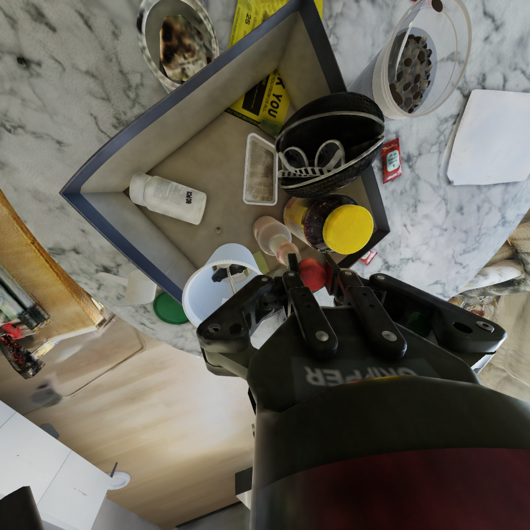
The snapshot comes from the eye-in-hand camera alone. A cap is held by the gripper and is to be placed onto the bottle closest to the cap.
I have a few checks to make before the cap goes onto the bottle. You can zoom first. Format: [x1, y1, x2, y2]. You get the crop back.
[260, 210, 360, 310]
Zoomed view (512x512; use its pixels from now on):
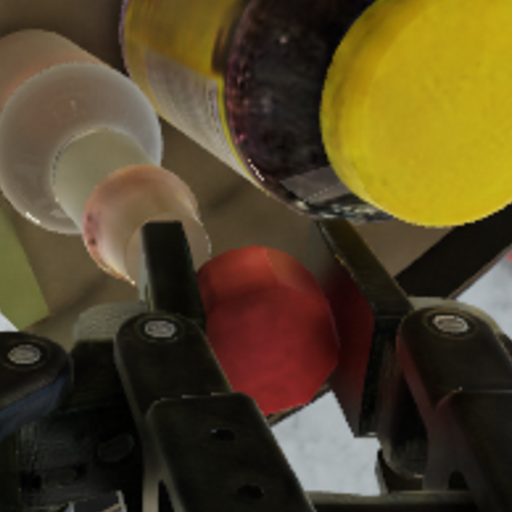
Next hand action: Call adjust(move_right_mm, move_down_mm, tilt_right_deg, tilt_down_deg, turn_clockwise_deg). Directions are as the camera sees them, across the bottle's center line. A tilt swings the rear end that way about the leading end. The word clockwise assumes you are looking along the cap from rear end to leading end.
adjust(-5.1, 0.5, 10, -5, 0)
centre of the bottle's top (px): [167, 254]
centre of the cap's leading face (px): [247, 310]
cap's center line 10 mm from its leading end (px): [258, 339]
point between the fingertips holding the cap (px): [238, 269]
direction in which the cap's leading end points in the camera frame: [0.03, -0.45, 0.89]
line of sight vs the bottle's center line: 27°
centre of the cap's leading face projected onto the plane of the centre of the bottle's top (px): [191, 251]
